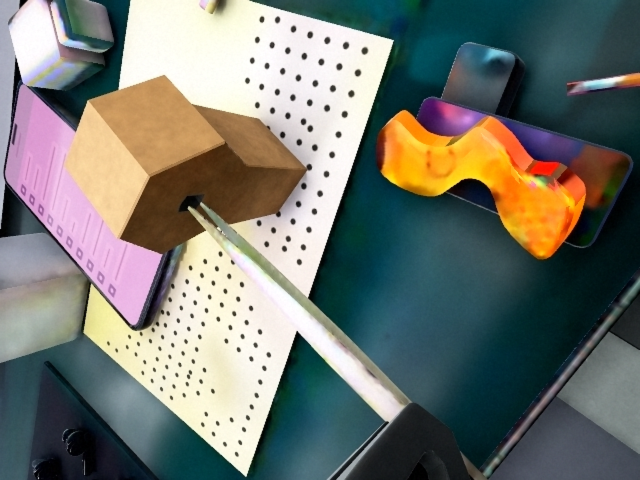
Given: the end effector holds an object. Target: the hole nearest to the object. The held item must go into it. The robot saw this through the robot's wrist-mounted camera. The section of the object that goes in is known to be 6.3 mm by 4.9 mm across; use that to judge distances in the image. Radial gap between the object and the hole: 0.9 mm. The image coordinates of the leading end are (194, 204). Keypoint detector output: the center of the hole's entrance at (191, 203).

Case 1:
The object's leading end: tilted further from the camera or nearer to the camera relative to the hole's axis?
Nearer
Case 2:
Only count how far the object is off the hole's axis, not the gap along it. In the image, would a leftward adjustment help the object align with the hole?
Yes
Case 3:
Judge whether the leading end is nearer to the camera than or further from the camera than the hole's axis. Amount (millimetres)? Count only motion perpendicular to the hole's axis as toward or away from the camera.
0.4 mm nearer
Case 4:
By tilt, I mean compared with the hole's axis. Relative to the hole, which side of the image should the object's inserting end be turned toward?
Right
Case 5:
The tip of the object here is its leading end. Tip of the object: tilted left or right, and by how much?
Left by 5°
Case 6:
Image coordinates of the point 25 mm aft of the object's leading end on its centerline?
(248, 259)
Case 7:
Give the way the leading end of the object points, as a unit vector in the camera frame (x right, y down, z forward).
[-0.71, -0.69, 0.17]
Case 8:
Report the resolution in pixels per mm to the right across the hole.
3.2
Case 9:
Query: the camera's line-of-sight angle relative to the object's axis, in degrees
67
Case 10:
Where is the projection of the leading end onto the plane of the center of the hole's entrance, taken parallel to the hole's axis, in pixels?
(192, 201)
